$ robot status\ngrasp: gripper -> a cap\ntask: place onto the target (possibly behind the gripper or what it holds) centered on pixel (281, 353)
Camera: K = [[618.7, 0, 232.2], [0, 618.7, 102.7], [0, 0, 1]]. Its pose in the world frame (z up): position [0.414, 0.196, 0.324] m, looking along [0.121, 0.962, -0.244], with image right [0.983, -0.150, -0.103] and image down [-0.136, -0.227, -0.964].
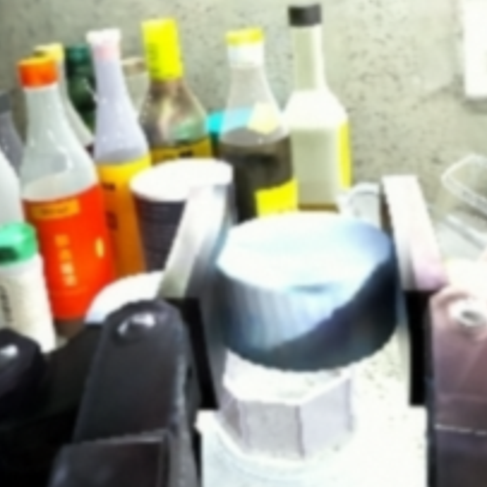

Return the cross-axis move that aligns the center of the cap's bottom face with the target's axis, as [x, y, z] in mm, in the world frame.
[-4.7, 0.6, 0.0]
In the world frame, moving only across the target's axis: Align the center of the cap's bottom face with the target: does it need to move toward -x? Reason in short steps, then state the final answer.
Move to the right ≈ -4.8 mm, along [0.98, -0.19, 0.00]
Move away from the viewer ≈ -0.3 mm, along [0.19, 0.98, 0.00]
x: -4.8 × 0.98 + -0.3 × 0.19 = -4.8 mm
=> Yes
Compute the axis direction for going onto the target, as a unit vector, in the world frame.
[0.00, 0.00, -1.00]
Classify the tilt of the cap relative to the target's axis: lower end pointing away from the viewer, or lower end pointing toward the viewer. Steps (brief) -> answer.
Lower end at (304, 317)
10 mm back along its center line: (301, 266)
If it were straight, that would be at (300, 267)
The difference has a component of 1.5 px away from the viewer
At about 2.89 px/mm, that's 1.5 / 2.89 = 0.5 mm
Its upper end leans asin(0.5 / 10) = 3° that way, so its lower end points toward the viewer
=> Toward
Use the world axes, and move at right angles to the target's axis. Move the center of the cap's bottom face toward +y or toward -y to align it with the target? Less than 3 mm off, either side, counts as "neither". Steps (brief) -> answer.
Move to the right ≈ -4.8 mm, along [0.98, -0.19, 0.00]
Move away from the viewer ≈ -0.3 mm, along [0.19, 0.98, 0.00]
y: -4.8 × -0.19 + -0.3 × 0.98 = 0.6 mm
=> neither
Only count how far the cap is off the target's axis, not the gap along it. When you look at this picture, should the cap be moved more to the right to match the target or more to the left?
left
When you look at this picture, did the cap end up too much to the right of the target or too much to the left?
right
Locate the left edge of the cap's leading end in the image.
(215, 322)
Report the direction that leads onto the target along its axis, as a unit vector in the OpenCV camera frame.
[0.10, 0.96, 0.24]
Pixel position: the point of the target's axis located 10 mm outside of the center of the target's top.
(277, 305)
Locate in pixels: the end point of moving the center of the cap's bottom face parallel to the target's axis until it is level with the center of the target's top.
(307, 350)
